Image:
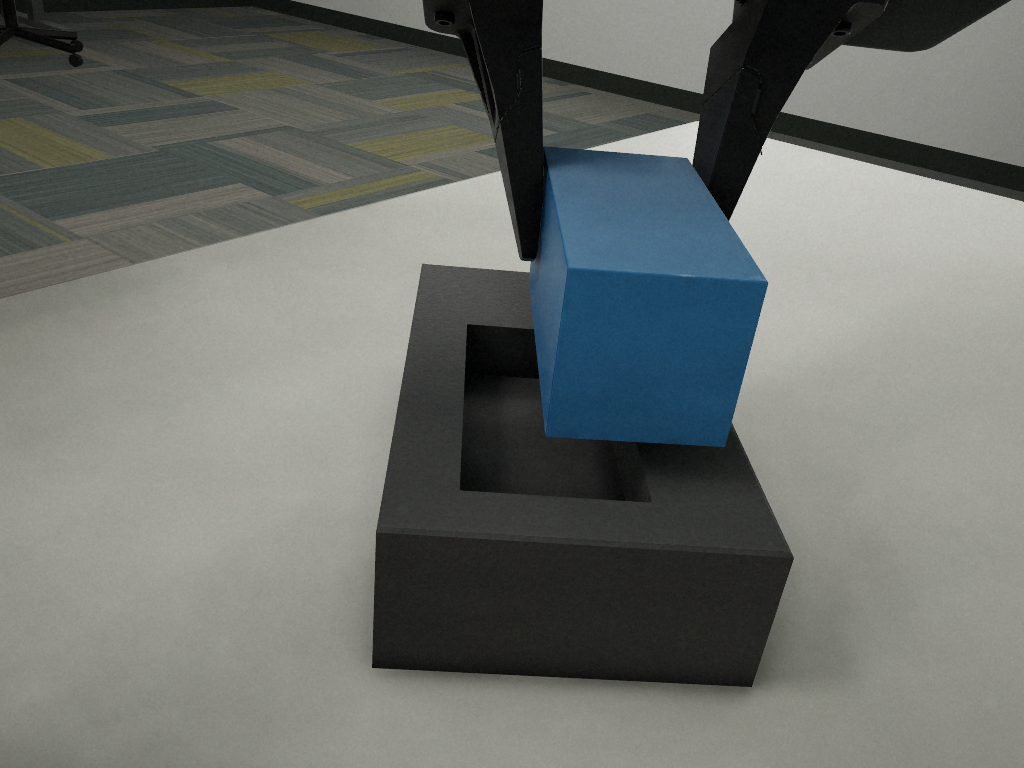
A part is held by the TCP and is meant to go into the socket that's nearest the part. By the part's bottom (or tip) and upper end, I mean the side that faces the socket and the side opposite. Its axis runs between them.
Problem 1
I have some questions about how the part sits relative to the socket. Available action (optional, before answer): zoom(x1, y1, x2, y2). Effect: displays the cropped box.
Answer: zoom(360, 140, 900, 680)
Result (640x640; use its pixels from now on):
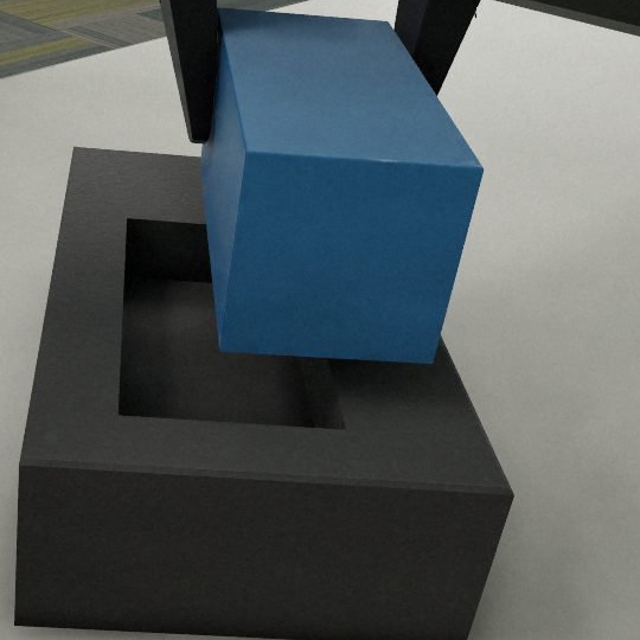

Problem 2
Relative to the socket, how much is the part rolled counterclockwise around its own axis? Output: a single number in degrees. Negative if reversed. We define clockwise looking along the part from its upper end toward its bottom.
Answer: 0.4

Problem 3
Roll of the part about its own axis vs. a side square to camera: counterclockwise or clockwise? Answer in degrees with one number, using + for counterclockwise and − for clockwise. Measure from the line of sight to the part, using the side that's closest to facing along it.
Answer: 11.9

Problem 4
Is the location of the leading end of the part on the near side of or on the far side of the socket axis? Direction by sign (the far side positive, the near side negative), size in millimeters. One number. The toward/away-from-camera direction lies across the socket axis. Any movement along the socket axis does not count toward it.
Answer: 10

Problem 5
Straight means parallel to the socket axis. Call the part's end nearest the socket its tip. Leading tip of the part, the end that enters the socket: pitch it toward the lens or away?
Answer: Toward the lens

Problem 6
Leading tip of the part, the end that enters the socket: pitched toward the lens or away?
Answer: Away
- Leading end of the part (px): [299, 251]
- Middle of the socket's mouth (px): [219, 307]
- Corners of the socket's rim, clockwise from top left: [126, 218], [292, 231], [346, 429], [118, 415]
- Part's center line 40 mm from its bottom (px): [329, 74]
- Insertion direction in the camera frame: [-0.10, 0.87, 0.49]
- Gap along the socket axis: 11 mm
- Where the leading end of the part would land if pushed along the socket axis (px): [292, 295]
